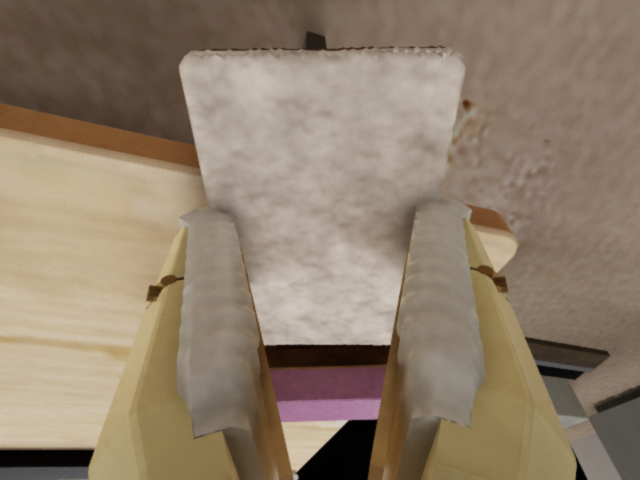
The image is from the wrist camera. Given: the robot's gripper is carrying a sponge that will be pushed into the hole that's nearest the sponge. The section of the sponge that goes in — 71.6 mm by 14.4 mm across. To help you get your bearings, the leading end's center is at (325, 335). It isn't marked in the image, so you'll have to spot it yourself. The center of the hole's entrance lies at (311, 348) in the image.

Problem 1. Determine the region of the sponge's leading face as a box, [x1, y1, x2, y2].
[241, 322, 409, 349]
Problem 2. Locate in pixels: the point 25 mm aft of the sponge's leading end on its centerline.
(324, 290)
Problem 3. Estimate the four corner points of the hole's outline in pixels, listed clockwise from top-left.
(228, 333), (394, 328), (402, 364), (222, 369)
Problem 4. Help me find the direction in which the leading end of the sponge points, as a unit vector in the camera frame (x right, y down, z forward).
[0.02, 0.84, 0.54]
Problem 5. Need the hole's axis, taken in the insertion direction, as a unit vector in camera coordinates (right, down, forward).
[0.02, 0.71, 0.71]
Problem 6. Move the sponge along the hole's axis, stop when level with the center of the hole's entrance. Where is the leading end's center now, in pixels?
(325, 341)
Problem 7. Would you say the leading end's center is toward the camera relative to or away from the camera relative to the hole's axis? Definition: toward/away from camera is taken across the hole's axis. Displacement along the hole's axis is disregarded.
Away
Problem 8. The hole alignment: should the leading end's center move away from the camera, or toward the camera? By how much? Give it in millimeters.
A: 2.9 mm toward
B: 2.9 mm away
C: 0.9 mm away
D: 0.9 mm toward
A
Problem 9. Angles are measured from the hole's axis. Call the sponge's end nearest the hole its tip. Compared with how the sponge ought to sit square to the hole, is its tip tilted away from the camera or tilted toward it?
Toward it
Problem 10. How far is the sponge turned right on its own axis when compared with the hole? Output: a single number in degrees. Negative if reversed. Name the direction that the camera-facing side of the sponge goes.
-1
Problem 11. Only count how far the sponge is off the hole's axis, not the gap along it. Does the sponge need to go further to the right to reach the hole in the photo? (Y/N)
N
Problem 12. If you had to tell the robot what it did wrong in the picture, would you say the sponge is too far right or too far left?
I'd say it's too far right.
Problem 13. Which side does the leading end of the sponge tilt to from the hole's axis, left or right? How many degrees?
Left, 1°
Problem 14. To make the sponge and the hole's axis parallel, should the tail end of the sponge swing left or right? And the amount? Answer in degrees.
Left, 1°
